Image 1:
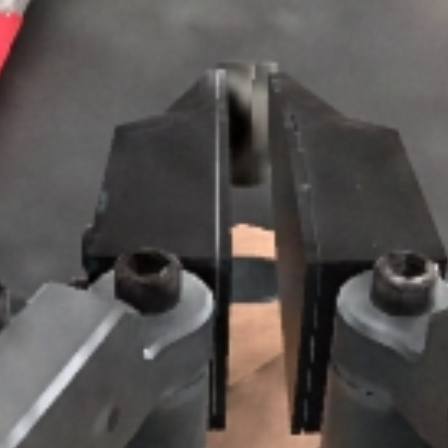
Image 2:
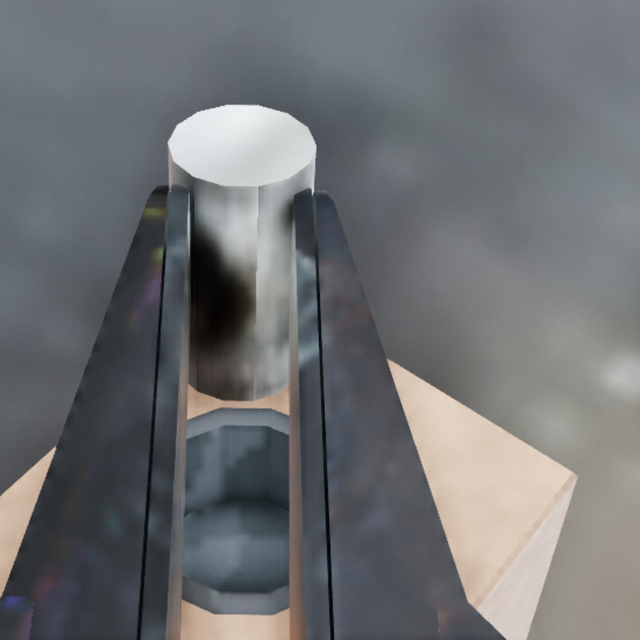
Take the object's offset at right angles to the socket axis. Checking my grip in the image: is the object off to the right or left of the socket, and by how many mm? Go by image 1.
Left, 1 mm

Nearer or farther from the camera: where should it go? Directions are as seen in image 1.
nearer

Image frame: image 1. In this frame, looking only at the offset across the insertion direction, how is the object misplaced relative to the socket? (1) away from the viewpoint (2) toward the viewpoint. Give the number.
1

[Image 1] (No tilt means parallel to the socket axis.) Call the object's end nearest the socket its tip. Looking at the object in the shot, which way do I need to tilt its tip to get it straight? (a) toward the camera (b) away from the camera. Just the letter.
b

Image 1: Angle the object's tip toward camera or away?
away

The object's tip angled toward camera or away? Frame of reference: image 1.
toward
